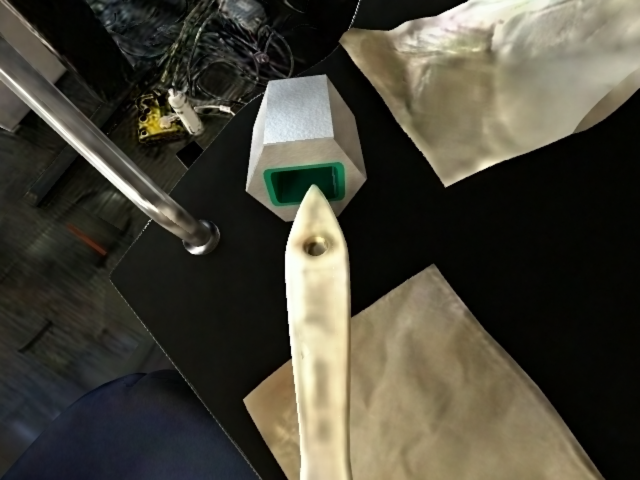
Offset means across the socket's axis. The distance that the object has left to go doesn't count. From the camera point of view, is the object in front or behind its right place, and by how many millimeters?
Behind, 2.2 mm
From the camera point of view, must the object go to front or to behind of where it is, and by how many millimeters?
To front, 2.2 mm
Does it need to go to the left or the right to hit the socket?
left
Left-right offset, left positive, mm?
-3.5 mm
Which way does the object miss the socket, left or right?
right
